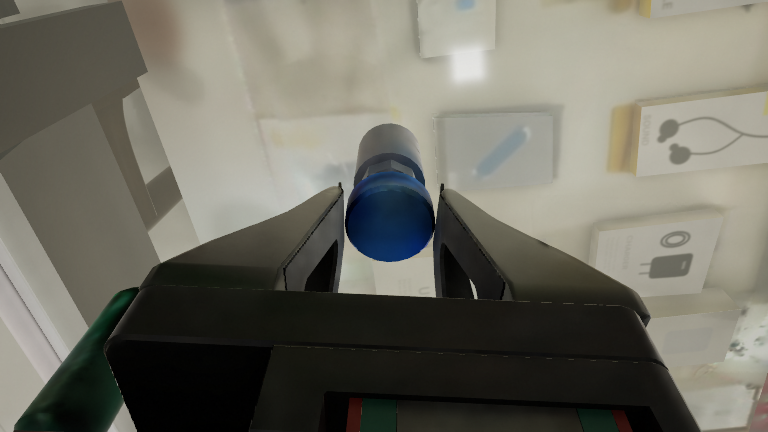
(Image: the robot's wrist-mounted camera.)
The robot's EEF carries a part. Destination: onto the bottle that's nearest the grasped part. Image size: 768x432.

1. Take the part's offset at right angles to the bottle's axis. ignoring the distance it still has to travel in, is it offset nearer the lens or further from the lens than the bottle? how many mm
nearer the lens, 4.0 mm
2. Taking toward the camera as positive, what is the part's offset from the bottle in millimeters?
4.0 mm
